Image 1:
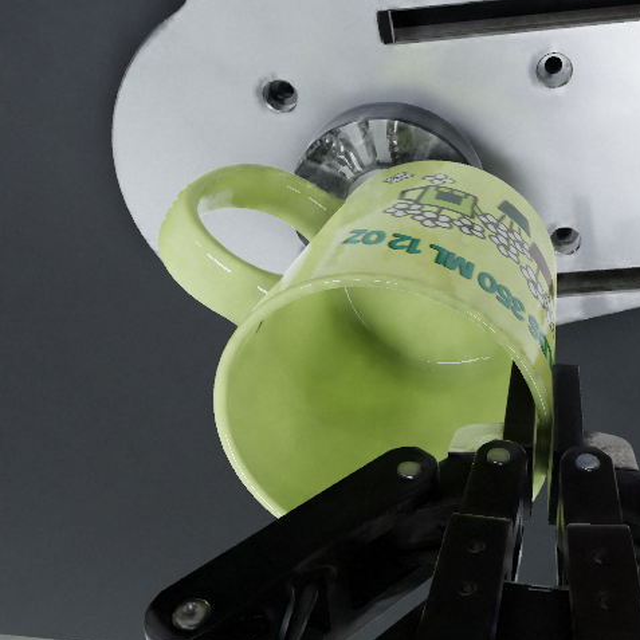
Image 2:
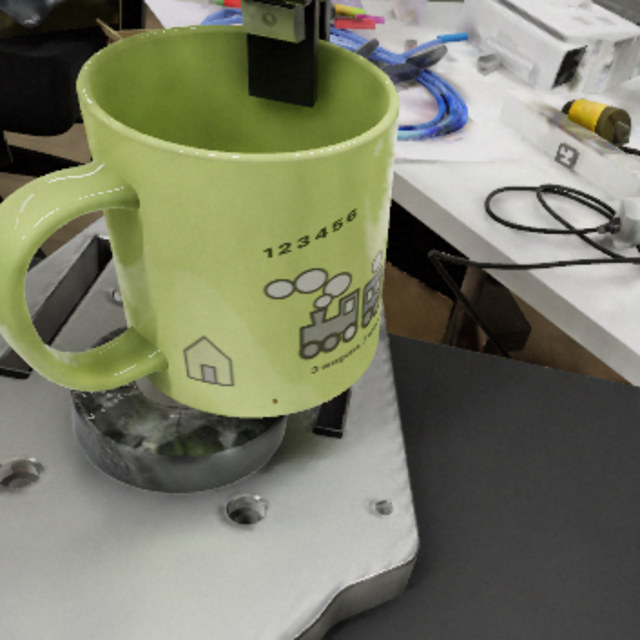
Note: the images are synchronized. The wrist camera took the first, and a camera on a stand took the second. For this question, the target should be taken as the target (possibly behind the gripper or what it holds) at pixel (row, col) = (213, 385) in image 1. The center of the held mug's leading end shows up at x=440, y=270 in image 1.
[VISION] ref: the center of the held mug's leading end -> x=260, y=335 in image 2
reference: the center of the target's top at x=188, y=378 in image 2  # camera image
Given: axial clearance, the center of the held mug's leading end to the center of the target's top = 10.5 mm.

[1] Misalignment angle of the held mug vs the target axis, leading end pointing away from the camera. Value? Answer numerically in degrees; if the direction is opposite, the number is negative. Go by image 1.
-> 6
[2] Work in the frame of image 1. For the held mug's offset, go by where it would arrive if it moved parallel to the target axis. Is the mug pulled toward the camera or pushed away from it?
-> pushed
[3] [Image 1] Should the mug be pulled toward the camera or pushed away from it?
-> pulled
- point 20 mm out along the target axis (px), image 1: x=377, y=240
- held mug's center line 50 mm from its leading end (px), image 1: x=414, y=339
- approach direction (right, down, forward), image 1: [0.03, -0.49, 0.87]
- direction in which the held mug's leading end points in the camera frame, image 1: [0.11, -0.38, 0.92]
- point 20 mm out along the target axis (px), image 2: x=191, y=334
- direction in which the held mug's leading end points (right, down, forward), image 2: [-0.17, 0.74, 0.65]
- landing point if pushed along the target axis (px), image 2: x=257, y=357
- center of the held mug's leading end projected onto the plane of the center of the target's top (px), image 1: x=442, y=255
